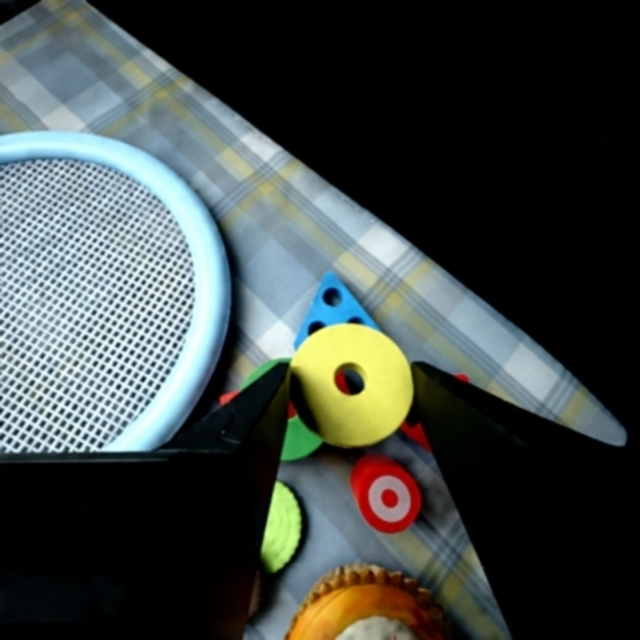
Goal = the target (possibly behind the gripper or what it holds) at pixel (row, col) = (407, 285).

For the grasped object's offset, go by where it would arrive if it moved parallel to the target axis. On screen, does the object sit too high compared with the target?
Yes
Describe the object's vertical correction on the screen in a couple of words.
Move it down
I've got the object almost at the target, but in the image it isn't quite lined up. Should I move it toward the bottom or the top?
bottom
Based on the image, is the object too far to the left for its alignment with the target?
No
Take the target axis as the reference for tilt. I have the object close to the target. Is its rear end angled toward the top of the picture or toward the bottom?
Top
